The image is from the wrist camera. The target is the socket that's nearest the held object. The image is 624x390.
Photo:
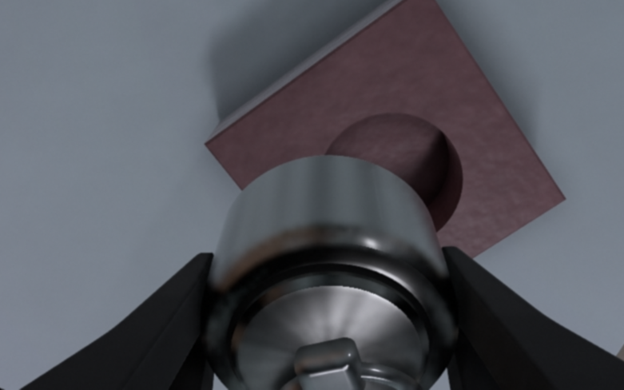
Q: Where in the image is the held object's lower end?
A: (328, 249)
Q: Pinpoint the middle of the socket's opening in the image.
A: (390, 183)
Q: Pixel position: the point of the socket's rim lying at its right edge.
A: (462, 170)
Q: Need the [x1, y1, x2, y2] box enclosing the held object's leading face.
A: [219, 153, 435, 332]
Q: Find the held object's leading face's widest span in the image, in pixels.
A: 215 px
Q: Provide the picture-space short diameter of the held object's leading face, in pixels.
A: 178 px
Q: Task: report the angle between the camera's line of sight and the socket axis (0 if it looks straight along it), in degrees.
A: 21°
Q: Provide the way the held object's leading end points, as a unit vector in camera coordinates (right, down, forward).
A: [-0.01, -0.41, 0.91]
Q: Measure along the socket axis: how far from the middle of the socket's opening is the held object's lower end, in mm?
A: 61.8 mm
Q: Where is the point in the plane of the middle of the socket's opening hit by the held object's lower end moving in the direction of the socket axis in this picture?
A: (326, 159)
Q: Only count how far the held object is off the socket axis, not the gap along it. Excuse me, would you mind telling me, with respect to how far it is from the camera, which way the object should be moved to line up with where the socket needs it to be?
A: Farther from the camera
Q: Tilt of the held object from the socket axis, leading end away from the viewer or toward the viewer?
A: Toward
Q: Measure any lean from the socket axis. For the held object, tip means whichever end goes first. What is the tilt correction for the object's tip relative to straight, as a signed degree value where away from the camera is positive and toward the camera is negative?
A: +9°
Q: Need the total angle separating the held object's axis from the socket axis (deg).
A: 10°
